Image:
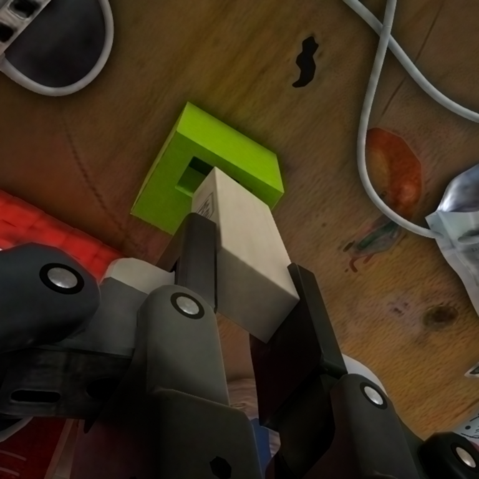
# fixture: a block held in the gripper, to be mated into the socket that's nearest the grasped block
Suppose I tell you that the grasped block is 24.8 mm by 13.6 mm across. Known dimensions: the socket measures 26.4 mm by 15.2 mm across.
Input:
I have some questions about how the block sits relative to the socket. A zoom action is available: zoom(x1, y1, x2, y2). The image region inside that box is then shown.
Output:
zoom(70, 110, 350, 390)
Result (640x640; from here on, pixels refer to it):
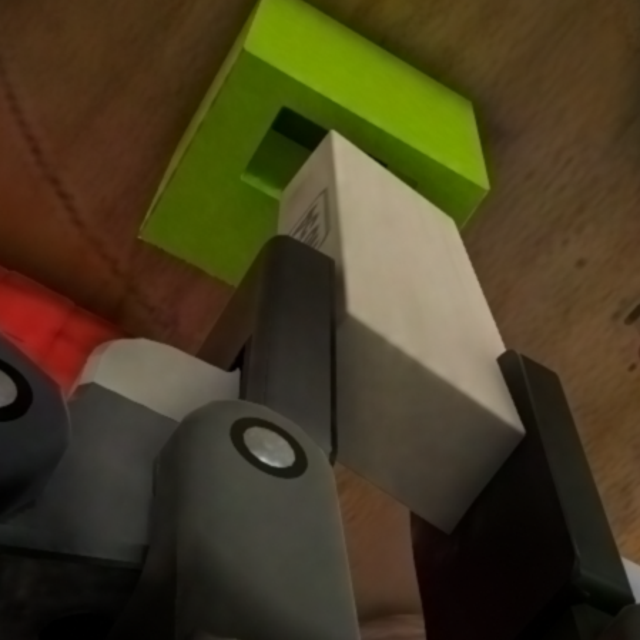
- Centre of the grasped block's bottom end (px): (367,207)
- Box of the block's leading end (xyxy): [279, 127, 454, 283]
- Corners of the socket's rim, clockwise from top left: (282,104), (419,182), (372,251), (239,178)
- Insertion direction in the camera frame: [0.00, -0.48, 0.88]
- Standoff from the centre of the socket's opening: 12.5 mm
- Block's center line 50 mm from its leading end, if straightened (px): (362,379)
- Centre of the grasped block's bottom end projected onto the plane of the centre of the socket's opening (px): (368,177)
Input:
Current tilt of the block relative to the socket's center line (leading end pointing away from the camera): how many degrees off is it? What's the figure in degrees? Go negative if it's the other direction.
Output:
7
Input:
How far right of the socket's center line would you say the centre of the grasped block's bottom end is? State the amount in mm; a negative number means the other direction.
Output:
6.6
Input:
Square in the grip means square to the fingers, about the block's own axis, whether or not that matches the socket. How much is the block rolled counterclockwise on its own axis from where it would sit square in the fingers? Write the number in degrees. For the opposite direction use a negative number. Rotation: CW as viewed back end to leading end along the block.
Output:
-7
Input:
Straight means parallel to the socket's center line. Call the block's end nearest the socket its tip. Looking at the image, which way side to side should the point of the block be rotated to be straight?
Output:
Right
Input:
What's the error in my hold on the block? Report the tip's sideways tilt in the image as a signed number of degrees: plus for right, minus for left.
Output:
-3°
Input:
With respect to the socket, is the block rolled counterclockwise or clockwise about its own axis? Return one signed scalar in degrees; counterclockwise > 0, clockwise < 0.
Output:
-7
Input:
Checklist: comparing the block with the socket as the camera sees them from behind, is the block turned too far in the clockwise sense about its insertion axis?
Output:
Yes
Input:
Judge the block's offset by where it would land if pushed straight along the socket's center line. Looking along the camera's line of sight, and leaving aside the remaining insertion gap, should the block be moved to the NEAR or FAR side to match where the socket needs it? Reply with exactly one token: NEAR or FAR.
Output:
FAR
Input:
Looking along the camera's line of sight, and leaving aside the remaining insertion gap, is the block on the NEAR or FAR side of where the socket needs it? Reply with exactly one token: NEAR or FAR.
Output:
NEAR
